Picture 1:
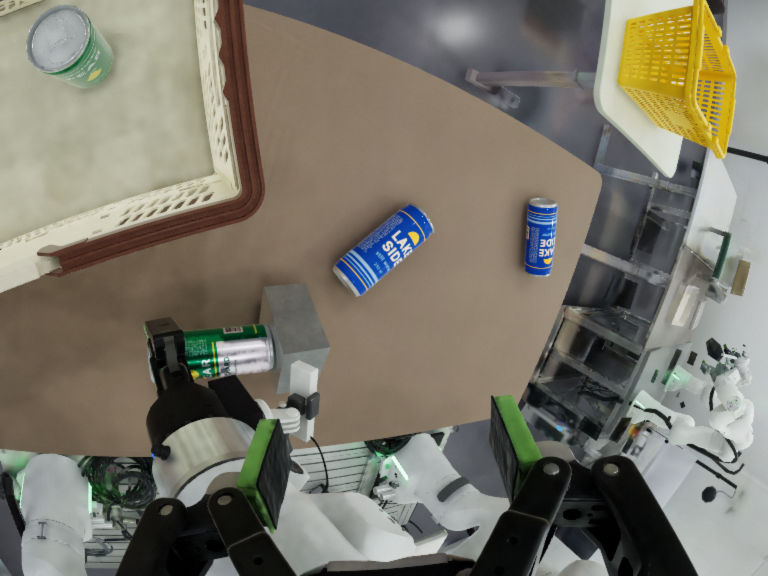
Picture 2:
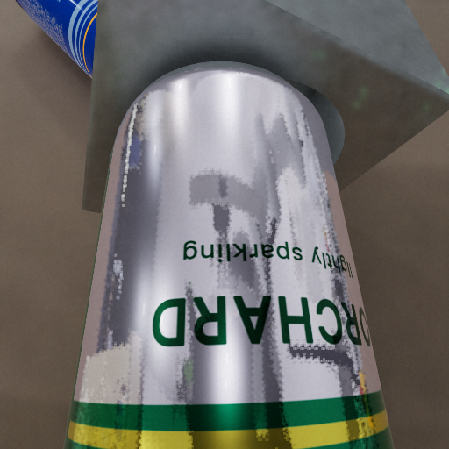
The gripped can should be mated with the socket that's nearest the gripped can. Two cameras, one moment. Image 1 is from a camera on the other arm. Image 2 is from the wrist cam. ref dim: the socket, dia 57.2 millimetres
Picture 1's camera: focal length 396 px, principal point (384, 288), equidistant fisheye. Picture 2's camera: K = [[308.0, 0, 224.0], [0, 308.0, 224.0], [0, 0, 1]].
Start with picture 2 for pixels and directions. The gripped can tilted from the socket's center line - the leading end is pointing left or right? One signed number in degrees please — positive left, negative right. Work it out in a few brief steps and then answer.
Leading end at (220, 138)
50 mm back along its center line: (225, 333)
If it were straight, that would be at (226, 331)
The difference has a component of 2.2 px left
At about 5.03 px/mm, that's 2.2 / 5.03 = 0.4 mm
Its back end leans asin(0.4 / 50) = 0° that way
Answer: 0
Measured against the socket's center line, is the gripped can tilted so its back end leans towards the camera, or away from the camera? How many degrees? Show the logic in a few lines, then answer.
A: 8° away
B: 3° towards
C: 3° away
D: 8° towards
If it were straight, the gripped can would be seen about 46° from end-on
It's seen about 49° from end-on
Its back end leans 49 - 46 = 3° away from the camera, so its leading end points towards the camera
Answer: C
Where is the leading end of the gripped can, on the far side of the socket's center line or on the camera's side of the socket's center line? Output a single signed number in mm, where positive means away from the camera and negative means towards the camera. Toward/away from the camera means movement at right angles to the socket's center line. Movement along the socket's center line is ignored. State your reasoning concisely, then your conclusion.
Picture 2: leading end at (220, 138), socket at (248, 158)
Picture 1: leading end at (269, 347), socket at (269, 347)
Let g be the gap along the axis, d the offset away from picture 2's camera, and s the offset to the right in picture 2
s ≈ -7.9 mm
In picture 2 it looks -5.9 mm out along the axis: 0.77 g + 0.64 d + 0.03 s = -5.9
In picture 1 it looks 0.4 mm out along the axis: 0.98 g + 0.18 d + 0.1 s = 0.4
Solving: g = 3.6 mm, d = -13.2 mm
Answer: -13.2
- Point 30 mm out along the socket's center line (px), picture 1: (244, 351)
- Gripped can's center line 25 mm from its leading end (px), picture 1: (247, 349)
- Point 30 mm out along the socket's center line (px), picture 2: (256, 245)
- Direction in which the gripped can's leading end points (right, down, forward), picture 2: [-0.03, -0.91, 0.42]
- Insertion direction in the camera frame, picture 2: [-0.03, -0.88, 0.47]
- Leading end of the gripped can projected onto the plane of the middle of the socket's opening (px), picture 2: (219, 129)
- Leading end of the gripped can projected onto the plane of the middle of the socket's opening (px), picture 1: (272, 346)
